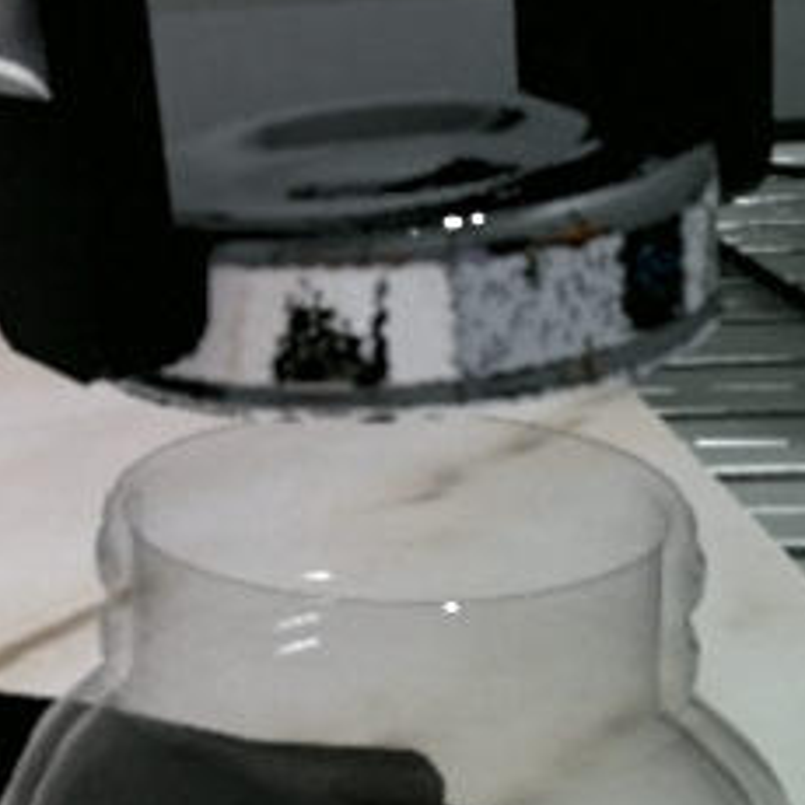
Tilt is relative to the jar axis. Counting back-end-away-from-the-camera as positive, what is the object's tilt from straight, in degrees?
-2.8 degrees
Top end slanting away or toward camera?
toward
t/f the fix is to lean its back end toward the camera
false
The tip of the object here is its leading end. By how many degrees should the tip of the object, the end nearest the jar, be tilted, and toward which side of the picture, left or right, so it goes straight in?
3.3° to the left
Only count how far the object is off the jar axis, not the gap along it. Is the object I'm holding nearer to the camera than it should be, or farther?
It's farther than it should be.
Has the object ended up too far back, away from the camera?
Yes
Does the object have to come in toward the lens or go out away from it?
in
